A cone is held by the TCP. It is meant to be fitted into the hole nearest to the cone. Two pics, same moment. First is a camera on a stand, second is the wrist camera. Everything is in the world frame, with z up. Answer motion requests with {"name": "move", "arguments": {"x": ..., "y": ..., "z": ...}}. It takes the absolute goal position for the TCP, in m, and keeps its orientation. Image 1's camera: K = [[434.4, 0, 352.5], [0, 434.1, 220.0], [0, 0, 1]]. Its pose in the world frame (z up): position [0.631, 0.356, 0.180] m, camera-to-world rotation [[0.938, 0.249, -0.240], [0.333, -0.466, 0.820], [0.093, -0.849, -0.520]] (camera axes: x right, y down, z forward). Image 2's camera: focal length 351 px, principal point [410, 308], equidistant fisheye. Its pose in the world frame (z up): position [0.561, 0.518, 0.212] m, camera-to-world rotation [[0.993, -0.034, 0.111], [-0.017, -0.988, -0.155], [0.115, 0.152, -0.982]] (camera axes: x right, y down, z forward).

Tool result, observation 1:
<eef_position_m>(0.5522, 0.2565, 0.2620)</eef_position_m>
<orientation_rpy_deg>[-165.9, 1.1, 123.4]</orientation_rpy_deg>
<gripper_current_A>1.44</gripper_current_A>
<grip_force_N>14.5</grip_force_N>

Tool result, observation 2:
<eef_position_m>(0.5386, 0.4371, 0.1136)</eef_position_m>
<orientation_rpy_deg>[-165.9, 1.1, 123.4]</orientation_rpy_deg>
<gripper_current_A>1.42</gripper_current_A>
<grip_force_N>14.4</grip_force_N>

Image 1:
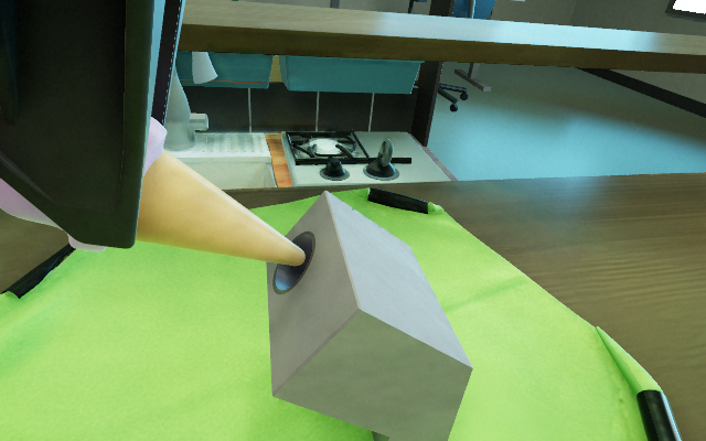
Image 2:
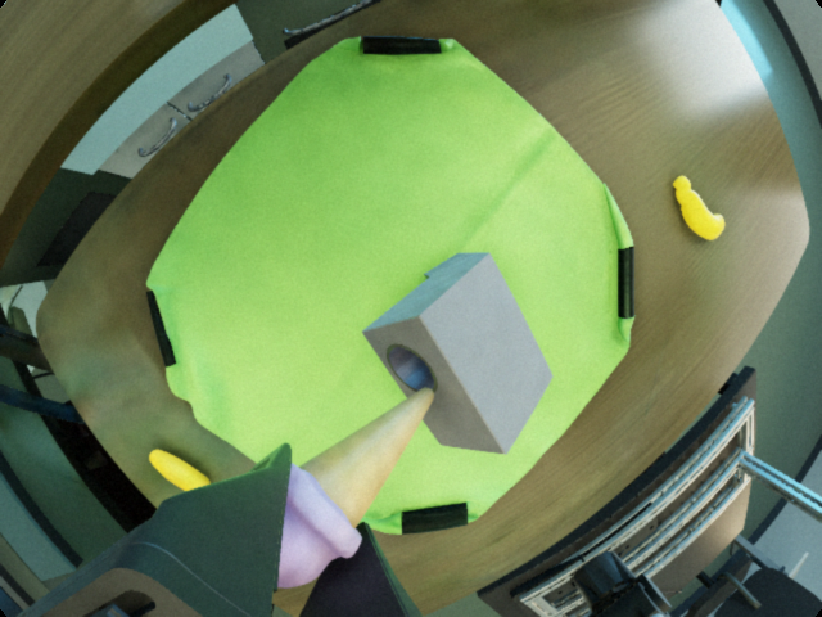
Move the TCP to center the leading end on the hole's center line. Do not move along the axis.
{"name": "move", "arguments": {"x": 0.5304, "y": 0.4423, "z": 0.1075}}

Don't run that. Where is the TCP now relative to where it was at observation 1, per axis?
(-0.0136, 0.1806, -0.1484)

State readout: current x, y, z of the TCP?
(0.5386, 0.4371, 0.1136)
